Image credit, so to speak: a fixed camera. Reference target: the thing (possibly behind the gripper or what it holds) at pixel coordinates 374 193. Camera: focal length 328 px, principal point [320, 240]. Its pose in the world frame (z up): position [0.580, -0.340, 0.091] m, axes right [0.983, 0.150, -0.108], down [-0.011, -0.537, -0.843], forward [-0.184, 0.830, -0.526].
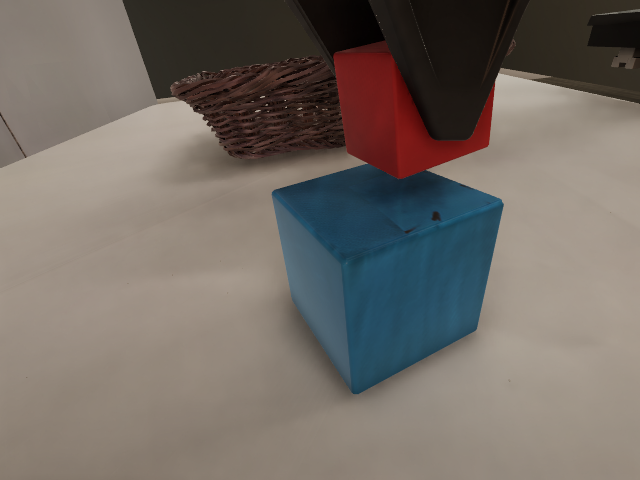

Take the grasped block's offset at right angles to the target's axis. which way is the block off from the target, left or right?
right

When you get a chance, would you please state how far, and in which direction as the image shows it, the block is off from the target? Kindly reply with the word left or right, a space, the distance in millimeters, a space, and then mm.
right 11 mm

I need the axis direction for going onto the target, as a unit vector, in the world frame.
[0.00, 0.00, -1.00]

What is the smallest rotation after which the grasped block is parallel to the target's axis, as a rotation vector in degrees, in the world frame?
[-2, 3, 0]

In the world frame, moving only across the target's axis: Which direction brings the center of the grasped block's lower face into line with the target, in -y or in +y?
-y

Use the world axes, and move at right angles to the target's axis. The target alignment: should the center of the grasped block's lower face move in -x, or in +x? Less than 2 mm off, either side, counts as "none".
-x

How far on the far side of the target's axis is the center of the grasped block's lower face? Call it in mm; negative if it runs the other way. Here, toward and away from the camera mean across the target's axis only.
9

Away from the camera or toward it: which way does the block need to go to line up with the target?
toward

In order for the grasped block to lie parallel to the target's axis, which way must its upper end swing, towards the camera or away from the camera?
away

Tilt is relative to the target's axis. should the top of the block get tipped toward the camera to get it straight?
no

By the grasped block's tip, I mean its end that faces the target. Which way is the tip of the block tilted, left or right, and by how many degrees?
Right, 3 degrees
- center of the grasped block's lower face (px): [412, 150]
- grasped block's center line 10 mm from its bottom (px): [411, 116]
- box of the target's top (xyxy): [269, 155, 507, 263]
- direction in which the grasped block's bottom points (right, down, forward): [0.17, 0.82, 0.55]
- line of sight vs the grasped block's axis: 70°
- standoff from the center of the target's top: 10 mm
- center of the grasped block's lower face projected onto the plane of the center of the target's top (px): [411, 181]
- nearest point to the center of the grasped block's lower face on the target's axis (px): [373, 162]
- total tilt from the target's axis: 4°
